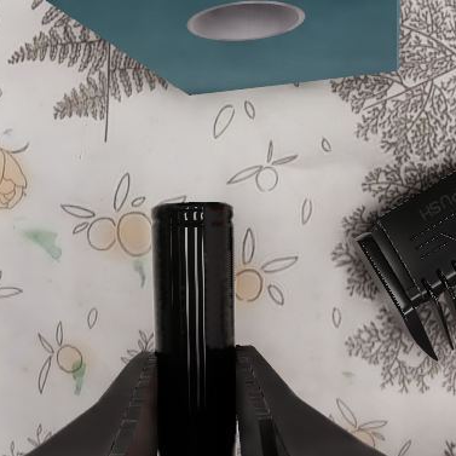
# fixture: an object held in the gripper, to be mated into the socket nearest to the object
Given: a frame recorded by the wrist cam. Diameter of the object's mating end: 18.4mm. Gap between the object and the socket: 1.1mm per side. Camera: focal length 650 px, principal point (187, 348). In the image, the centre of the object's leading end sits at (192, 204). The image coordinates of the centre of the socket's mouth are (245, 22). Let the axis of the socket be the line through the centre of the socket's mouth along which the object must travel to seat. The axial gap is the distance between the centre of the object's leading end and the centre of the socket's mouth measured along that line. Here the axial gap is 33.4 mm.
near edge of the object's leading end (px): (190, 201)
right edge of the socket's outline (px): (299, 19)
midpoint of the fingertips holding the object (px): (194, 342)
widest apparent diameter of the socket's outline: 107 px
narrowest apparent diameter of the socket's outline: 35 px
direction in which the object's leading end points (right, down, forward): [-0.02, -0.99, -0.16]
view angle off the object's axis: 86.6°
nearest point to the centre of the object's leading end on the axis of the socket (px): (250, 198)
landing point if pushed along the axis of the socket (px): (185, 40)
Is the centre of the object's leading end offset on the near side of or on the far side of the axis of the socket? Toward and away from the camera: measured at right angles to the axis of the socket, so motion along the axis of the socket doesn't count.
far side
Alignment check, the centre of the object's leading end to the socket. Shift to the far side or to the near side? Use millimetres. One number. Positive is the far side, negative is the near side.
-9
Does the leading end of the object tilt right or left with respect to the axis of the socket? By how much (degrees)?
right, 1.2°
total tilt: 1.2°
